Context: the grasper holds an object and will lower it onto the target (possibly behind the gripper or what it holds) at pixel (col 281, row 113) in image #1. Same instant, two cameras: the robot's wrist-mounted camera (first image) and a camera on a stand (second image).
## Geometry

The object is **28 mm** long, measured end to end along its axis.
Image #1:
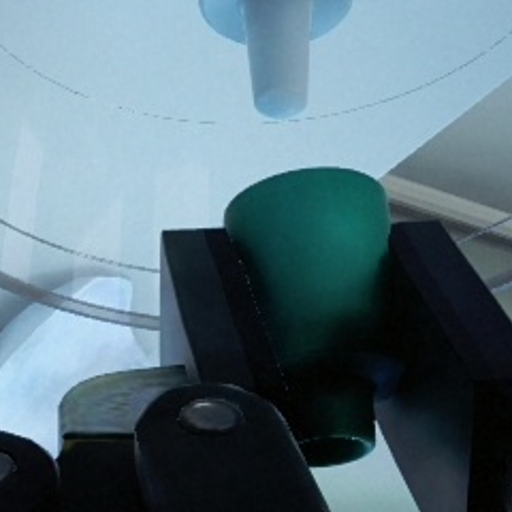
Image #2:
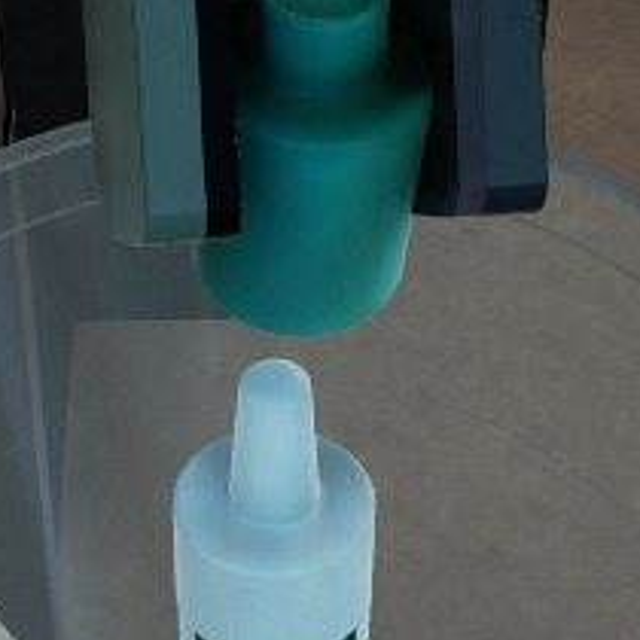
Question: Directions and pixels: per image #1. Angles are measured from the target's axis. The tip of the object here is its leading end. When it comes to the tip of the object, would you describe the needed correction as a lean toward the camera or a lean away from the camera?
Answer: Away

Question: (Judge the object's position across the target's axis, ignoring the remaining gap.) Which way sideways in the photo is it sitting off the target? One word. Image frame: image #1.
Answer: right

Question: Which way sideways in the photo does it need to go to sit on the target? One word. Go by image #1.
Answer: left
